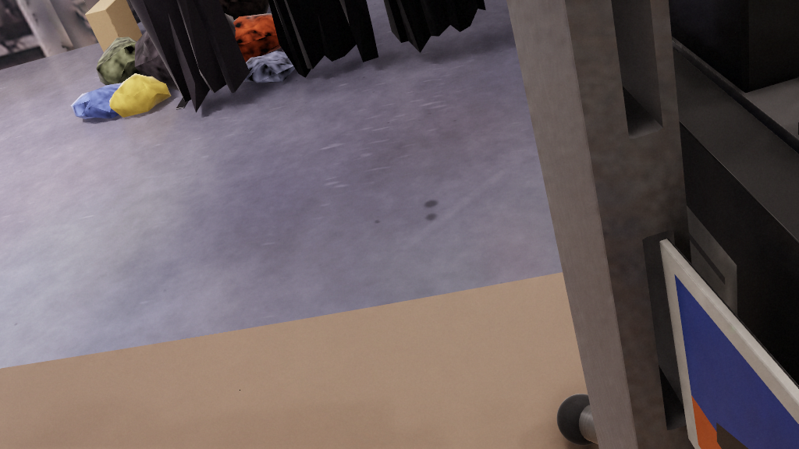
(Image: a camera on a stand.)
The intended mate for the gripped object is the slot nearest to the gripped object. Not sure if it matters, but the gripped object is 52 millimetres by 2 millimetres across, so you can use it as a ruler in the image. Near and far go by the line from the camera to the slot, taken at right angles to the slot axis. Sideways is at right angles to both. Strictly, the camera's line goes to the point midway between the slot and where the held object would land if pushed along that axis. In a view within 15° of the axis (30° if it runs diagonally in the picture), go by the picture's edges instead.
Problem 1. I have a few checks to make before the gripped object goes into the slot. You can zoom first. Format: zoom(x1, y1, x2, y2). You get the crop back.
zoom(439, 89, 799, 449)
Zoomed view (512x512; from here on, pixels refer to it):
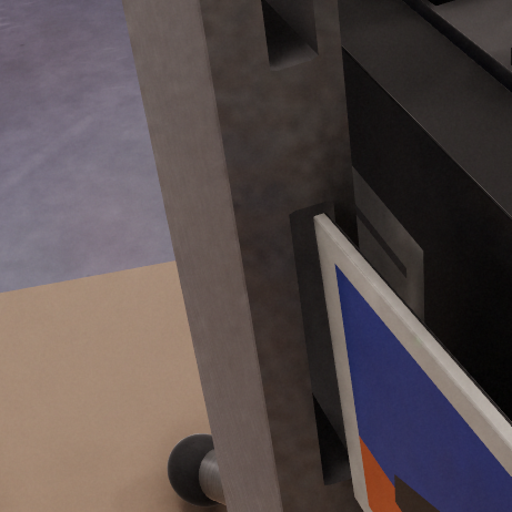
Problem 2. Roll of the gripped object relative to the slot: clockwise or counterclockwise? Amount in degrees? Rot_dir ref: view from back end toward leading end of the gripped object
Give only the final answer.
0°
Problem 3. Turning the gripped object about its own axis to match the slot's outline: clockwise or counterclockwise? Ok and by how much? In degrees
0°
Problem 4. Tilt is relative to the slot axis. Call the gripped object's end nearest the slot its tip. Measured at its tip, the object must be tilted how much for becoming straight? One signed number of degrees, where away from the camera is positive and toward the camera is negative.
-5°
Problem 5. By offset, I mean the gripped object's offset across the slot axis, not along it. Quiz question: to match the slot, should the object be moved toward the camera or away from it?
Away from it
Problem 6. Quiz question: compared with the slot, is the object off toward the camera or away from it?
Toward it
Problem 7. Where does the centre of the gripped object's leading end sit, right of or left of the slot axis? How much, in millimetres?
right, 1 mm
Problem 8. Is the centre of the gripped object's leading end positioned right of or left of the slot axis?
right
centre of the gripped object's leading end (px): (341, 364)
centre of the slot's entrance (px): (328, 356)
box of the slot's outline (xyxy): [288, 199, 361, 486]
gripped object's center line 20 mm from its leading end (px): (407, 456)
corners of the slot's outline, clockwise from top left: (288, 212), (333, 199), (361, 475), (324, 486)
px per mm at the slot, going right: 7.0
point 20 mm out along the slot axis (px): (392, 455)
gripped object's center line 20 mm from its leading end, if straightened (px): (408, 467)
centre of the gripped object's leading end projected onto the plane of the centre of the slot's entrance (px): (330, 348)
